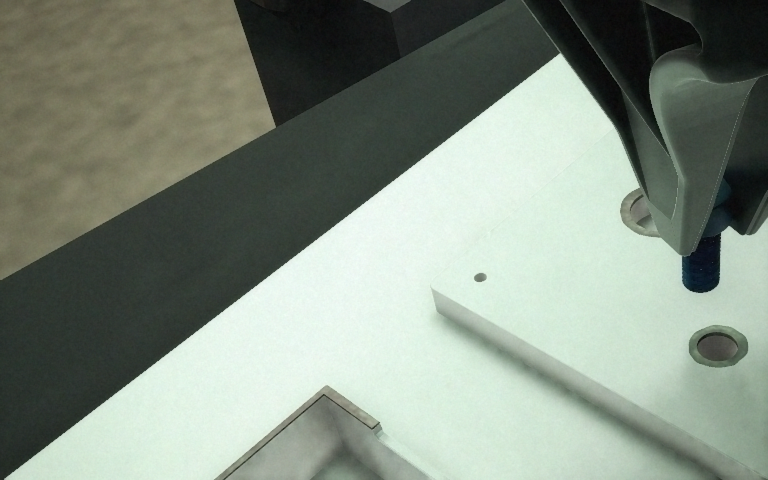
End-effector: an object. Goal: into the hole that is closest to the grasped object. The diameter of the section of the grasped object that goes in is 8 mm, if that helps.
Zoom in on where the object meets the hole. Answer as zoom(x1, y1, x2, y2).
zoom(548, 190, 768, 410)
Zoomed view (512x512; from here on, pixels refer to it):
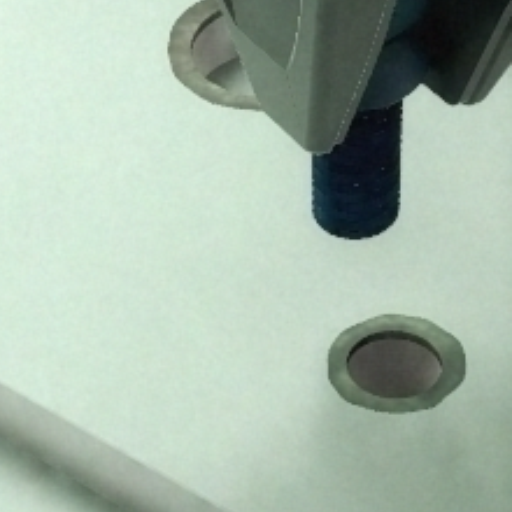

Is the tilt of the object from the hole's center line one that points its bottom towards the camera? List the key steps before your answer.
If it were straight, the object would be seen about 45° from end-on
It's seen about 42° from end-on
Its top leans 45 - 42 = 3° towards the camera, so its bottom points away from the camera
Answer: no

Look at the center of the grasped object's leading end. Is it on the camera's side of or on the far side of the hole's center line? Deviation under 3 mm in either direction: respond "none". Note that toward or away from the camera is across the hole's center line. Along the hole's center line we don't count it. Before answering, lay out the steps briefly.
Bottom at (355, 210), hole at (393, 364)
Gap along the axis ≈ 14.3 mm
Pushed straight in, it lands at (358, 312)
Its miss has a component of 51.5 px away from the camera
Scale that way ≈ 7.49 px/mm
Offset = 51.5 / 7.49 = 6.9 mm
Answer: far side

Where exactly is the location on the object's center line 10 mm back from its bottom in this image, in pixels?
(356, 139)

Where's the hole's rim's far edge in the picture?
(392, 330)

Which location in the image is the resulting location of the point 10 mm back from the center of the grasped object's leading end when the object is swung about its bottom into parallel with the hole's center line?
(353, 134)
